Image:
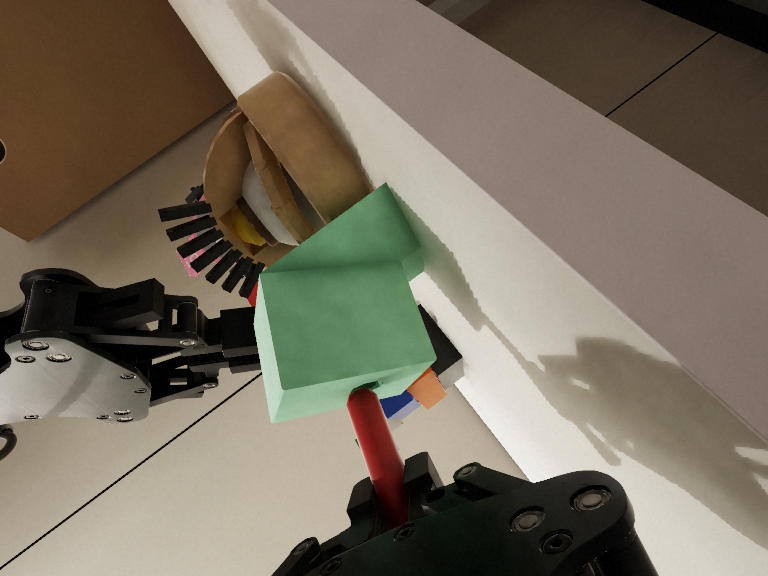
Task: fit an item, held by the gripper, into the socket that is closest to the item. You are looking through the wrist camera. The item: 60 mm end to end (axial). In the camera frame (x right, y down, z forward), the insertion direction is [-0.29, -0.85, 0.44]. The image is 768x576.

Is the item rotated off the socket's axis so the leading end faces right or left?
Left

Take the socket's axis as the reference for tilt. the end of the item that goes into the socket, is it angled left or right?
left

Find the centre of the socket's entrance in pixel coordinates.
(366, 387)

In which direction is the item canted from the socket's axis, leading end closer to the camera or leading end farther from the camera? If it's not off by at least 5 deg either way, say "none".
none

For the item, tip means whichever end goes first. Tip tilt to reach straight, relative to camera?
4° toward the camera.

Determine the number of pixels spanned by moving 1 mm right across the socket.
3.0

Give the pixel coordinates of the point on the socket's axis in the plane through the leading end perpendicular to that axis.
(367, 389)

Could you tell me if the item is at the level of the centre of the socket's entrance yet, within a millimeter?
Yes

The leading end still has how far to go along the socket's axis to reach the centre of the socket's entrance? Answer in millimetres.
1 mm

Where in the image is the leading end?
(358, 392)

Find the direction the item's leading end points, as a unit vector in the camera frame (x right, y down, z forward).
[-0.36, -0.80, 0.48]

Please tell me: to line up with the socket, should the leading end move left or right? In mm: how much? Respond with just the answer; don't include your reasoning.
3 mm right

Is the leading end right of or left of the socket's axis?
Left

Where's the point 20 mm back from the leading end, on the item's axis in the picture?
(380, 452)

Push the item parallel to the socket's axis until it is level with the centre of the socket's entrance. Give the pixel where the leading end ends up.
(358, 390)

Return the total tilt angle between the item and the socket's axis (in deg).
6
